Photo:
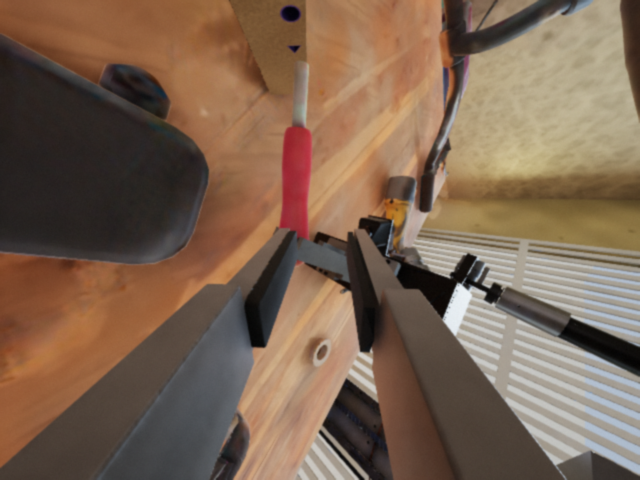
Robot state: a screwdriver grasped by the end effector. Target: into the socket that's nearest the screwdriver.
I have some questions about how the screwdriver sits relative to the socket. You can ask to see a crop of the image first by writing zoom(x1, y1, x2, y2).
zoom(220, 0, 370, 150)
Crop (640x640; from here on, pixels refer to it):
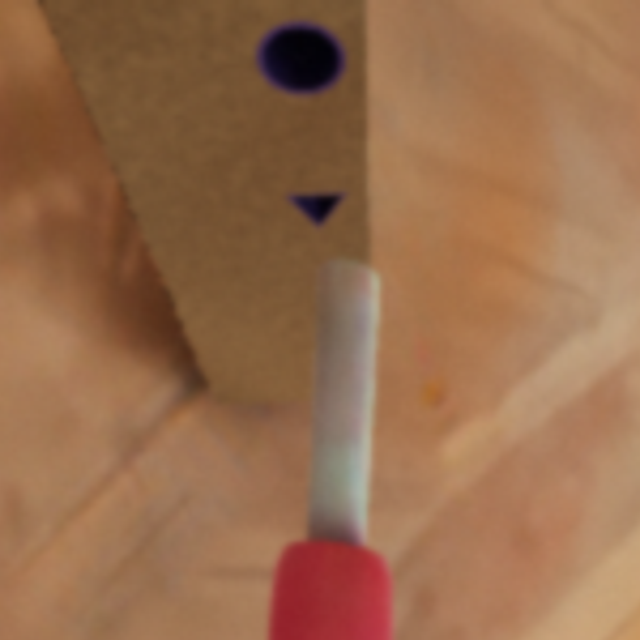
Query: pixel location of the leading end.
[348, 276]
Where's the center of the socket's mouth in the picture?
[301, 60]
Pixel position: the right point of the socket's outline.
[340, 59]
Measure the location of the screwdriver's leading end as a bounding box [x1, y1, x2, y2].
[316, 257, 379, 294]
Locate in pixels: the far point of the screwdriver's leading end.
[349, 294]
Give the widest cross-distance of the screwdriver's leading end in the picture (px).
64 px
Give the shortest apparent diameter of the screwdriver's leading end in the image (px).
36 px
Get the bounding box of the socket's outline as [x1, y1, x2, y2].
[263, 27, 339, 90]
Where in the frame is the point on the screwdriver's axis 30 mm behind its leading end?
[335, 546]
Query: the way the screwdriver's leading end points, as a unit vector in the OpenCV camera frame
[0.08, -0.96, -0.27]
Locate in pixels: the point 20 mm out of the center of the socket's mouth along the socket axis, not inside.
[317, 270]
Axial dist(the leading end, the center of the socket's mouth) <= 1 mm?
no
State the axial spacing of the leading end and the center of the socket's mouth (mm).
20.4 mm
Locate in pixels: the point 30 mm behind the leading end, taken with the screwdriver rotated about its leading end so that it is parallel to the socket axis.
[367, 547]
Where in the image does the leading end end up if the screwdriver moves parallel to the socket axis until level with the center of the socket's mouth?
[333, 65]
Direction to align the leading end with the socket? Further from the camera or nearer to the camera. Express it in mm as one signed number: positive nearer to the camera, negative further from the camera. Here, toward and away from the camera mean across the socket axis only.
0.8
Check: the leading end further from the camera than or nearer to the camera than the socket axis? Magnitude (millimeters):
further, 0.8 mm
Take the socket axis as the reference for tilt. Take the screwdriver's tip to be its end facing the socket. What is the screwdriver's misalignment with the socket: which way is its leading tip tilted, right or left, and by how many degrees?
Right, 8 degrees
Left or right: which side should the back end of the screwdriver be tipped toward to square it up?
Right
